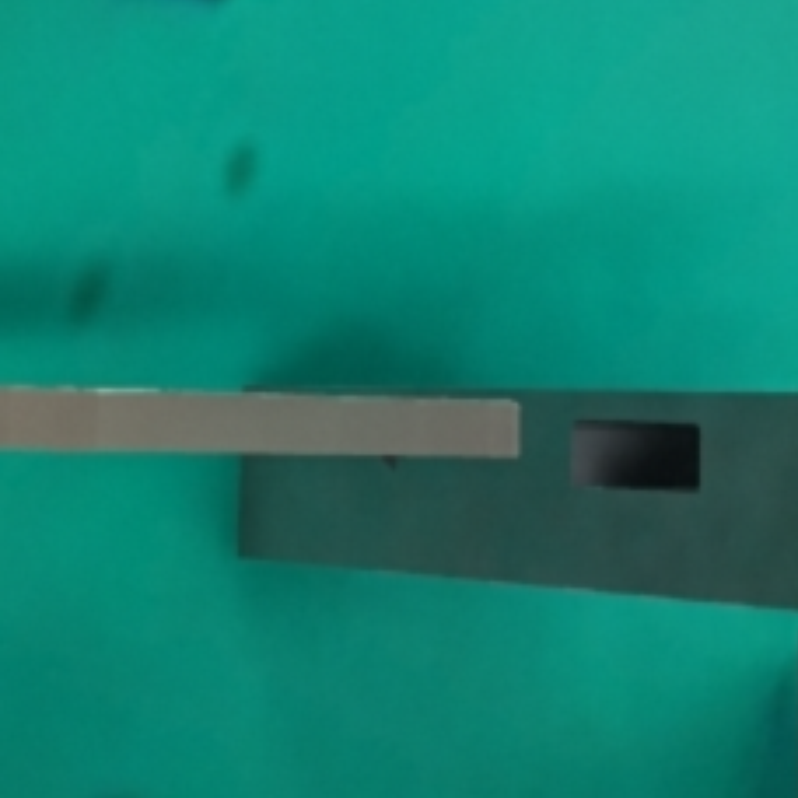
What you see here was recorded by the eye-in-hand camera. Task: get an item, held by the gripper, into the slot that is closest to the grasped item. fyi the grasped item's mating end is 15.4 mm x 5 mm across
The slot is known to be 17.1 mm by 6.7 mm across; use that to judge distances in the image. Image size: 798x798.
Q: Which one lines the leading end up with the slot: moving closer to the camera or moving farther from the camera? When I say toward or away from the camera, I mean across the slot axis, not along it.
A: farther
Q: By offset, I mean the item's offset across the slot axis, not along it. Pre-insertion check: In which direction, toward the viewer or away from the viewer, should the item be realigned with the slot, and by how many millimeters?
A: Away from the viewer, 3 mm
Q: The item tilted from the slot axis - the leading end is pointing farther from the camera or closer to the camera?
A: closer
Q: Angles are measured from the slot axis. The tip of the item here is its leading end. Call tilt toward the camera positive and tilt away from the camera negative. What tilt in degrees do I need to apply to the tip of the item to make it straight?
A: -14°
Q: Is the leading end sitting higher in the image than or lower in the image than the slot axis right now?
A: higher
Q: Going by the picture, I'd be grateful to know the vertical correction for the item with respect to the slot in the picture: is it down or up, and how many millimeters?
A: Down, 2 mm
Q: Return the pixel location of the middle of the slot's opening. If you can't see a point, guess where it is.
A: (634, 455)
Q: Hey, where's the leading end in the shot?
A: (483, 427)
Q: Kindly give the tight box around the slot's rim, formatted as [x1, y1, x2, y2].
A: [570, 419, 700, 493]
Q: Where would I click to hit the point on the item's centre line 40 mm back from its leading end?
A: (68, 418)
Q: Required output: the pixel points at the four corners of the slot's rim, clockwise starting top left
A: (572, 419), (700, 423), (699, 493), (570, 486)
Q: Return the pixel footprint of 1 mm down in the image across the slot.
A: 10.2
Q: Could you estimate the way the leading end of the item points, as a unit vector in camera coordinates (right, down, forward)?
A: [0.88, 0.06, 0.47]
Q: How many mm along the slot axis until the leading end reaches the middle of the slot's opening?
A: 23 mm
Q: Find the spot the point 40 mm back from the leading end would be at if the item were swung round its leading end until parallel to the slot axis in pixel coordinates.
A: (125, 417)
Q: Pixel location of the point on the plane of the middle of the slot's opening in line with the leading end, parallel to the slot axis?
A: (654, 432)
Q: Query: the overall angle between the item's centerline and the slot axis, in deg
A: 14°
